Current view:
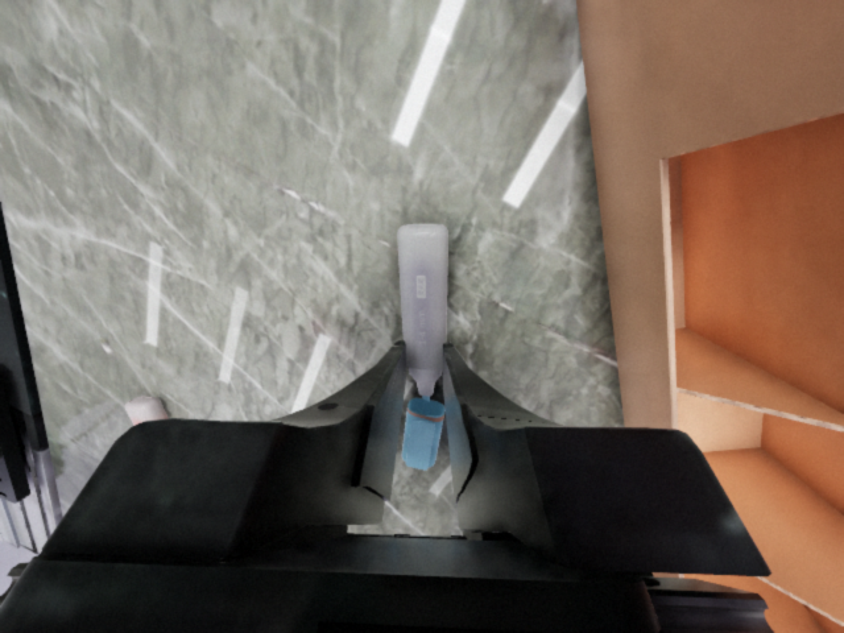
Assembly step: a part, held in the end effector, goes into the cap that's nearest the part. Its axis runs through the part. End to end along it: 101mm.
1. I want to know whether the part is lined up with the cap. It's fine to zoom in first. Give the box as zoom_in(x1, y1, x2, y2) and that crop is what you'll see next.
zoom_in(390, 320, 530, 460)
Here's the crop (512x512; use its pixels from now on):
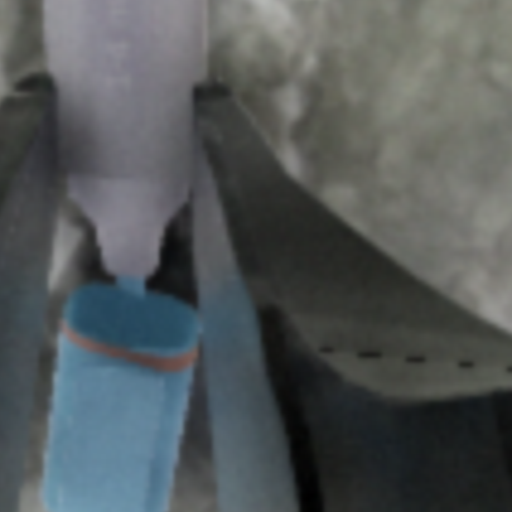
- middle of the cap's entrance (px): (132, 317)
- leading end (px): (136, 293)
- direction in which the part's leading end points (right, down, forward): [0.02, 0.91, 0.41]
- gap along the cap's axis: 5.1 mm
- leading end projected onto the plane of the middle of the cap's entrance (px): (132, 318)
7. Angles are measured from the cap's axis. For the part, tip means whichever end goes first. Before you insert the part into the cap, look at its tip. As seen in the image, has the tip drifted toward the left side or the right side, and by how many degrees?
The right side, 8 degrees
